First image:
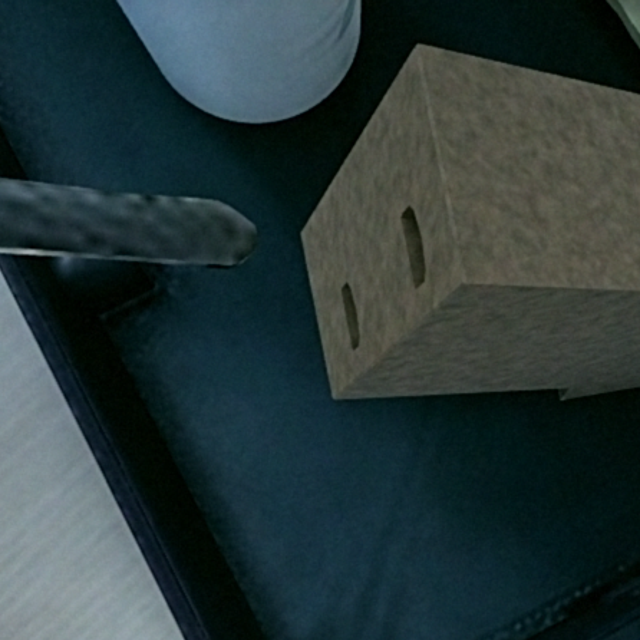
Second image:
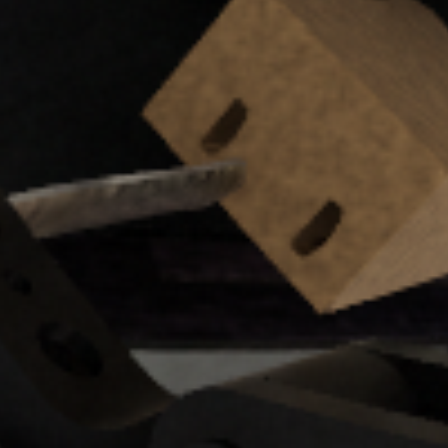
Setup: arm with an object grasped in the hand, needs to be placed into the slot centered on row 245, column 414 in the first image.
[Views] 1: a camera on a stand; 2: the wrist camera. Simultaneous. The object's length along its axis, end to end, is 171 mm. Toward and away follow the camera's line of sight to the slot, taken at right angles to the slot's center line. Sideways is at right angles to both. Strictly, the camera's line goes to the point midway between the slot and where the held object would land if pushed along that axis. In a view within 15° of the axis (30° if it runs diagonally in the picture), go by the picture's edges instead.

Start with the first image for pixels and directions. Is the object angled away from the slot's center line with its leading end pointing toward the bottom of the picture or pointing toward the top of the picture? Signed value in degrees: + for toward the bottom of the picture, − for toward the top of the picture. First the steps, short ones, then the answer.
Leading end at (255, 236)
20 mm back along its center line: (109, 222)
If it were straight, that would be at (108, 226)
The difference has a component of 4.8 px toward the top of the picture
At about 8.3 px/mm, that's 4.8 / 8.3 = 0.6 mm
Its tail end leans asin(0.6 / 20) = 2° that way, so its leading end points toward the bottom of the picture
Answer: 2
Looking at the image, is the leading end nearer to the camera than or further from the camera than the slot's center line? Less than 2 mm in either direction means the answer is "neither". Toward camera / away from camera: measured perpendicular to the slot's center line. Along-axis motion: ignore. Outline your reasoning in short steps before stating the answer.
The first image: leading end at (255, 236), slot at (414, 245)
The second image: leading end at (238, 181), slot at (318, 230)
Let g be the gap along the axis, d the offset away from the first image's camera, and s the offset downward in the first image
s ≈ 0.3 mm
In the first image it looks 23.5 mm out along the axis: 0.87 g + 0.49 d = 23.5
In the second image it looks -10.0 mm across the axis (down is positive): -0.99 d + 0.1 s = -10.0
Solving: g = 21.3 mm, d = 10.1 mm
Answer: further
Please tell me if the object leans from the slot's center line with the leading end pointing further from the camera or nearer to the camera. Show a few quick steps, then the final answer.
Leading end at (255, 236)
20 mm back along its center line: (109, 222)
If it were straight, that would be at (108, 226)
The difference has a component of 1.5 px nearer to the camera
At about 1.18 px/mm, that's 1.5 / 1.18 = 1.3 mm
Its tail end leans asin(1.3 / 20) = 4° that way, so its leading end points further from the camera
Answer: further
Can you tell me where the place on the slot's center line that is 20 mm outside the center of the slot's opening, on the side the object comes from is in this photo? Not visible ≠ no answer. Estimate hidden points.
(287, 236)
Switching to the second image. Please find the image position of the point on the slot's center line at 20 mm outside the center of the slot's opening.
(261, 240)
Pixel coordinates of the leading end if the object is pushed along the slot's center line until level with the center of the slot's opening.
(301, 176)
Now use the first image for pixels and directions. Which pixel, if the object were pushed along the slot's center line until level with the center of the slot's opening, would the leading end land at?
(384, 245)
